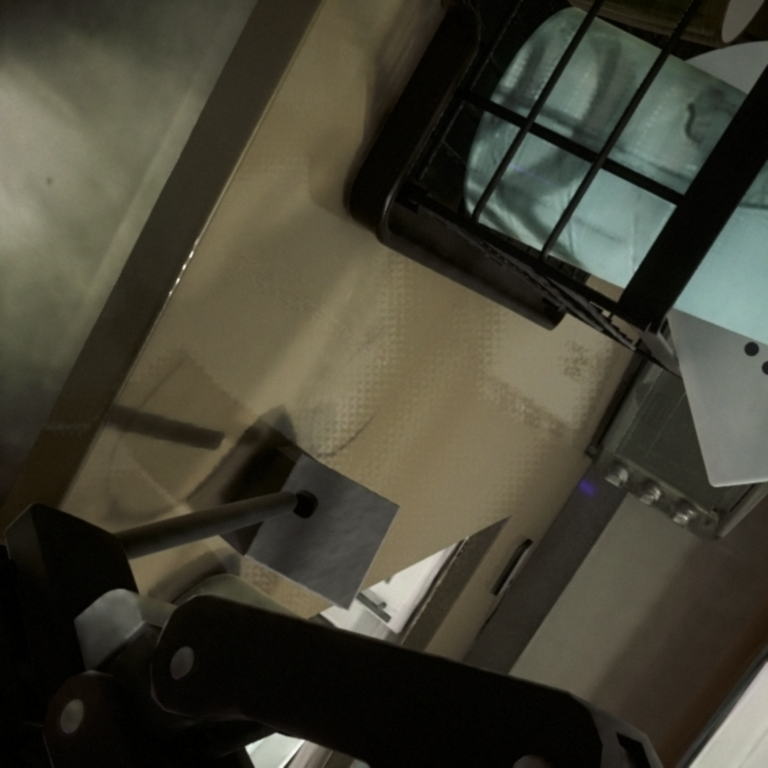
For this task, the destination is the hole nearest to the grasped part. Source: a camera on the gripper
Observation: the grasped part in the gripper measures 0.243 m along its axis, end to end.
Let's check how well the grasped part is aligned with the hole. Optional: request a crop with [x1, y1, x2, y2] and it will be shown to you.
[210, 430, 340, 560]
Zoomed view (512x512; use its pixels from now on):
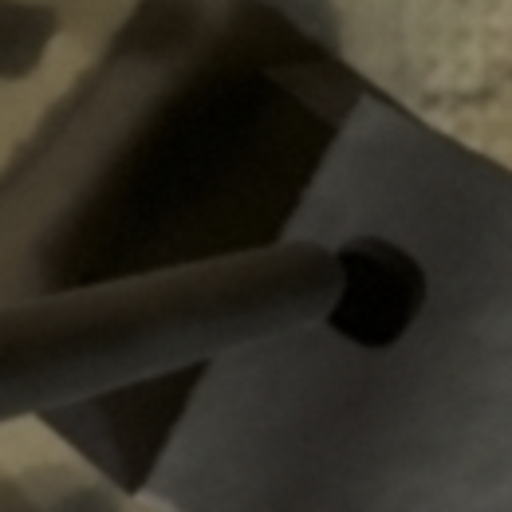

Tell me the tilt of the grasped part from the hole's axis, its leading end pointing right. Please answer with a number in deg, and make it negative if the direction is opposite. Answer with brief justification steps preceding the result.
Leading end at (309, 281)
50 mm back along its center line: (143, 326)
If it were straight, that would be at (352, 225)
The difference has a component of 203.6 px left
At about 12.35 px/mm, that's 203.6 / 12.35 = 16.5 mm
Its back end leans asin(16.5 / 50) = 19° that way, so its leading end points right
Answer: 19

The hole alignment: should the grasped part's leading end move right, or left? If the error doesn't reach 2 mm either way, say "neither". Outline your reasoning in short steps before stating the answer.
Leading end at (309, 281), hole at (371, 291)
Gap along the axis ≈ 9.4 mm
Pushed straight in, it lands at (302, 289)
Its miss has a component of 68.8 px left
Scale that way ≈ 9.98 px/mm
Offset = 68.8 / 9.98 = 6.9 mm
Answer: Right

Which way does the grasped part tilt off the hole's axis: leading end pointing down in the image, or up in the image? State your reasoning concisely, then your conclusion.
Leading end at (309, 281)
50 mm back along its center line: (143, 326)
If it were straight, that would be at (352, 225)
The difference has a component of 99.9 px down in the image
At about 12.34 px/mm, that's 99.9 / 12.34 = 8.1 mm
Its back end leans asin(8.1 / 50) = 9° that way, so its leading end points up in the image
Answer: Up

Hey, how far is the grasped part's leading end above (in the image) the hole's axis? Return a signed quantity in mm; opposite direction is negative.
0.0

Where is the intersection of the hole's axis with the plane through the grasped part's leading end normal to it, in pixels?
(380, 282)
